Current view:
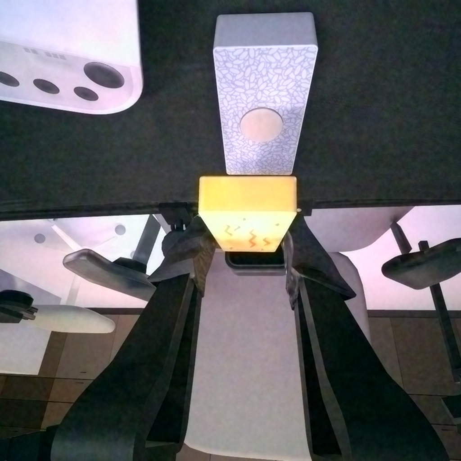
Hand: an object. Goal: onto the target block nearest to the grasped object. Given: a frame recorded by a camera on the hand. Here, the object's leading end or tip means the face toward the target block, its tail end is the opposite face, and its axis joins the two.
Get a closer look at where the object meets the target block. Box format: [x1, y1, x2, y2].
[150, 60, 390, 300]
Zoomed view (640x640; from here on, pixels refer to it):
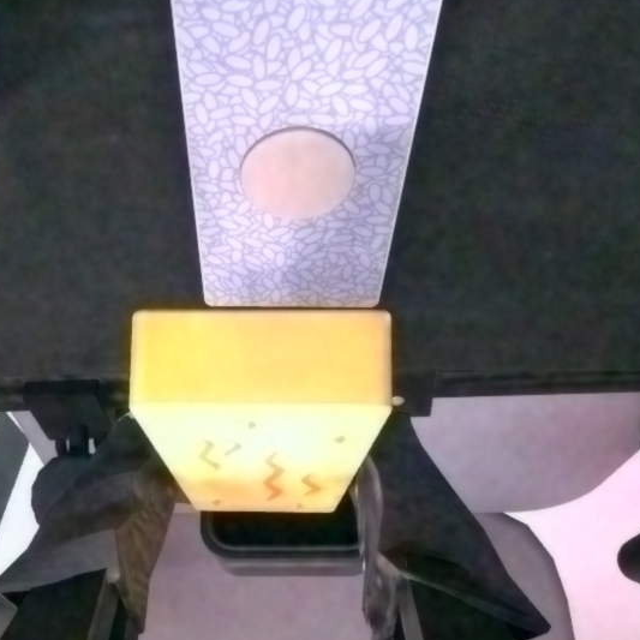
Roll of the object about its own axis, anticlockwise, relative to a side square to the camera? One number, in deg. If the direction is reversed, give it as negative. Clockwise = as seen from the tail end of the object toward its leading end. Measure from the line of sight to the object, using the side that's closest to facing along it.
0.7
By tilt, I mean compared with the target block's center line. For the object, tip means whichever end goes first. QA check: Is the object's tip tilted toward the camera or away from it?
The tip is tilted 17.6° toward the camera.
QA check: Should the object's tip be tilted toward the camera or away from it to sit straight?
The tip should be tilted 17.6° away from the camera.
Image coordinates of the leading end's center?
(262, 402)
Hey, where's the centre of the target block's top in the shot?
(297, 178)
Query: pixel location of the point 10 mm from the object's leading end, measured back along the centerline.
(261, 472)
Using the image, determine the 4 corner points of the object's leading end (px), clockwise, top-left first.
(128, 302), (393, 301), (334, 455), (196, 453)
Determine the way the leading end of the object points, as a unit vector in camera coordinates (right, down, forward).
[0.02, -0.98, 0.19]
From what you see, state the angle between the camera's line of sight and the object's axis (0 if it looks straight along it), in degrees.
75.2
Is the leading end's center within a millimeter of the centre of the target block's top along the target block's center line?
no
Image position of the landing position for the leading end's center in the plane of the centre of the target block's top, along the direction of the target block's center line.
(267, 178)
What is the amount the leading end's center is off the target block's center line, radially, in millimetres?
5
